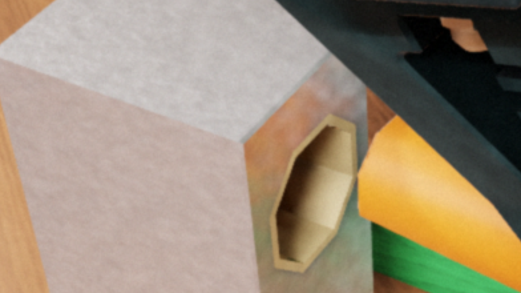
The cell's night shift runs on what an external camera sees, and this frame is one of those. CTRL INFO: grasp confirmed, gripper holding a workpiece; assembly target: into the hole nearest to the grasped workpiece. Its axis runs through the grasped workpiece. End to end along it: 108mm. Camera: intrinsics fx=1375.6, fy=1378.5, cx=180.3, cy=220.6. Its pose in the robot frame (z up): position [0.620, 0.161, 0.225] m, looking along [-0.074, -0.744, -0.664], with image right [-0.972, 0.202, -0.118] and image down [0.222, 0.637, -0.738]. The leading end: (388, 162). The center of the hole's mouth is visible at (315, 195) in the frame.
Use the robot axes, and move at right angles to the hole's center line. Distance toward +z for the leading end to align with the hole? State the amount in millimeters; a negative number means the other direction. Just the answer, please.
-3
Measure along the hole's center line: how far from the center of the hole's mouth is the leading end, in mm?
8 mm
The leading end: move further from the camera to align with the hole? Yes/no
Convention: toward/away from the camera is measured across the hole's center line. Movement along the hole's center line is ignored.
No
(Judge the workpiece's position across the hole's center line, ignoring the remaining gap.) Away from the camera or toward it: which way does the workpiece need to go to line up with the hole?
toward
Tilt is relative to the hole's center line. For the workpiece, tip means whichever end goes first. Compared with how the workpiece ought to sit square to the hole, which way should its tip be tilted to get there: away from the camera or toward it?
Toward it
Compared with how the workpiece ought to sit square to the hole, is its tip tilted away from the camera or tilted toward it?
Away from the camera
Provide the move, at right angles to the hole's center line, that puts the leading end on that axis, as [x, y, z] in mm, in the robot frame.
[6.9, 6.3, -2.6]
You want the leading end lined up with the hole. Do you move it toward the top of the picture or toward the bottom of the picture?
Down
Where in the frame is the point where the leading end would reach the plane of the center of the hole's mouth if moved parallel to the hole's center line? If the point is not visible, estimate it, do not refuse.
(346, 148)
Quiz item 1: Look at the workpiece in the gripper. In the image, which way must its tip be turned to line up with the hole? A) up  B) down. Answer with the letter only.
B
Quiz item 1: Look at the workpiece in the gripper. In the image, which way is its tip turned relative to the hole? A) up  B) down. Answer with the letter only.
A
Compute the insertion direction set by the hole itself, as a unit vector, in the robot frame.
[0.67, -0.74, 0.00]
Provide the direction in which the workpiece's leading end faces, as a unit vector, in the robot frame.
[0.60, -0.80, 0.02]
